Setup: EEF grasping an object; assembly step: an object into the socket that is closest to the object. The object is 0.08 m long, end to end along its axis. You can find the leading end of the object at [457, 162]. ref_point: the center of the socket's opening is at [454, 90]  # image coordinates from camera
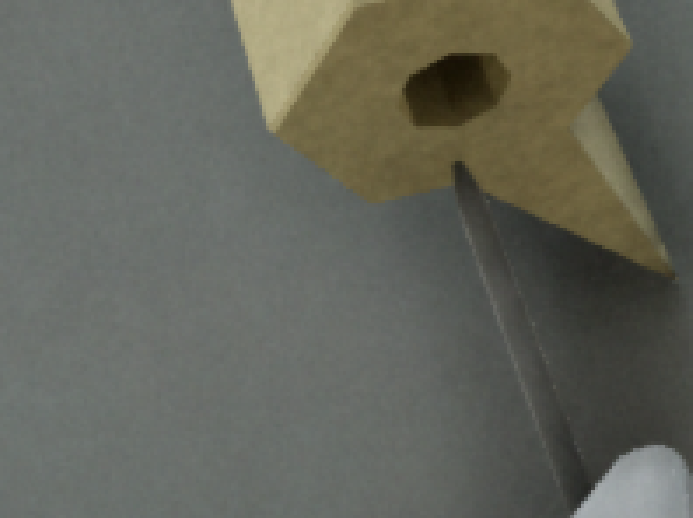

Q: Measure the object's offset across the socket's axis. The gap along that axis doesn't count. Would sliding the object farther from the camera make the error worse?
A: Yes
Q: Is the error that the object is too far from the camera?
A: Yes
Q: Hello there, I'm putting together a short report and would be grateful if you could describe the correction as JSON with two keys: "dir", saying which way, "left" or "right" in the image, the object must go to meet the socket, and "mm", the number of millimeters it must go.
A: {"dir": "right", "mm": 1.6}
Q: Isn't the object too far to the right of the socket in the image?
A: No
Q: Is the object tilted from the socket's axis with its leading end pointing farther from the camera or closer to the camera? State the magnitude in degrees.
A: closer, 14°
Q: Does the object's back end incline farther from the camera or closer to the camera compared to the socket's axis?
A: farther
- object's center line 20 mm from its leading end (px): [554, 428]
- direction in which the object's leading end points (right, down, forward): [-0.29, -0.86, 0.43]
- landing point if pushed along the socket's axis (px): [447, 136]
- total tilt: 14°
